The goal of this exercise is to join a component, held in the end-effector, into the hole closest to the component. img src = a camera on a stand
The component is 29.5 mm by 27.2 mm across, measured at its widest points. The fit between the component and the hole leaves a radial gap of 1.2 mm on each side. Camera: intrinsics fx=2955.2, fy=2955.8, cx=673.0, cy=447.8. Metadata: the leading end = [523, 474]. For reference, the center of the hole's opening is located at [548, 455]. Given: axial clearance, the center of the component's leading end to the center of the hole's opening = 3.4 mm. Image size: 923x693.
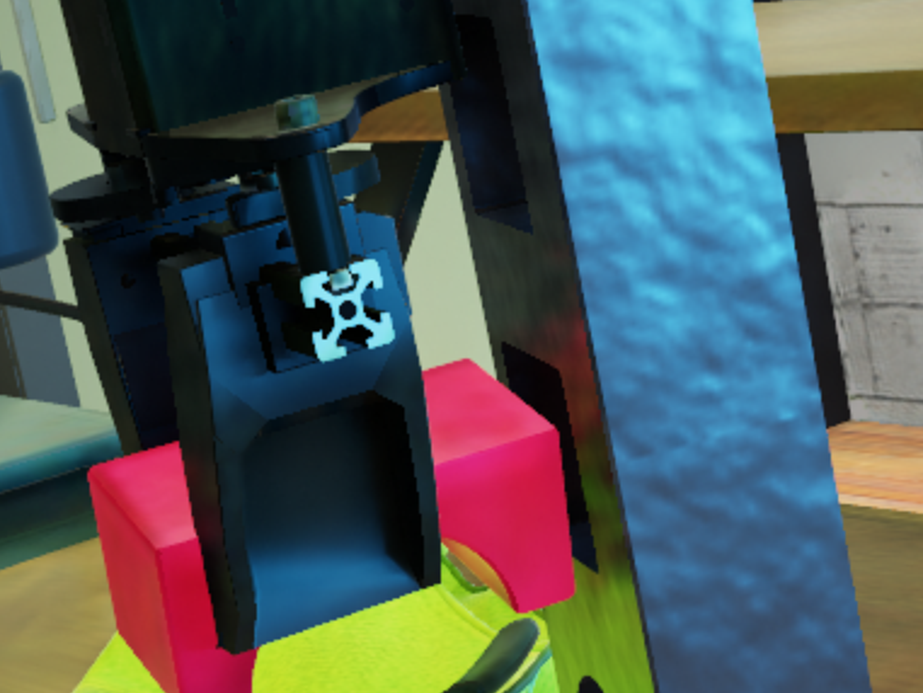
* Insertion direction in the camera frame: [0.93, -0.24, 0.27]
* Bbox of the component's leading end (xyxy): [470, 354, 578, 598]

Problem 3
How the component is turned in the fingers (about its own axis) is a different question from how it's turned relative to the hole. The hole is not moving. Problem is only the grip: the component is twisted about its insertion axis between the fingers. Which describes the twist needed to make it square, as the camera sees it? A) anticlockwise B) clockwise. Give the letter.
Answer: A
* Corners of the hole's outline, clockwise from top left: [500, 340], [560, 370], [600, 576], [538, 532]

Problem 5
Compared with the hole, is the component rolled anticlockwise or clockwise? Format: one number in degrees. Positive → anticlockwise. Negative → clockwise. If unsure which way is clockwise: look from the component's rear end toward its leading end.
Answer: -14

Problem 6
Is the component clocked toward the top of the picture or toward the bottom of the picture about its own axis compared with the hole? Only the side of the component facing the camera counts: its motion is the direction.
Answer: Down
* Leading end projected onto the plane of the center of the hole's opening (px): [546, 468]
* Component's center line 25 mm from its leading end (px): [363, 524]
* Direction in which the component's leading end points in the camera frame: [0.88, -0.27, 0.39]

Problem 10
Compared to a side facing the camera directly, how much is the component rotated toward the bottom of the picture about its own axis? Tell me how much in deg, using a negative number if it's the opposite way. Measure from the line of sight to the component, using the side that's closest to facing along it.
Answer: 29

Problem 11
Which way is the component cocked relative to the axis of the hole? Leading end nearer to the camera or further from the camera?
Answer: Further

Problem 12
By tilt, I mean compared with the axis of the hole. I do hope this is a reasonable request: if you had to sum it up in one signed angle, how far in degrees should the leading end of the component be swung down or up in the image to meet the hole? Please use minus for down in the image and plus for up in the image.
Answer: -3°

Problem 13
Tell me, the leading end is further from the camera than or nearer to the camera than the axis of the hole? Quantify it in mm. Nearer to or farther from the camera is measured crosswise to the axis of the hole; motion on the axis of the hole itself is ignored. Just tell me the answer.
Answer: 3 mm further

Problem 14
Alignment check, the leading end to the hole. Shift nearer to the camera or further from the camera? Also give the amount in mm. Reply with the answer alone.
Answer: 3 mm nearer
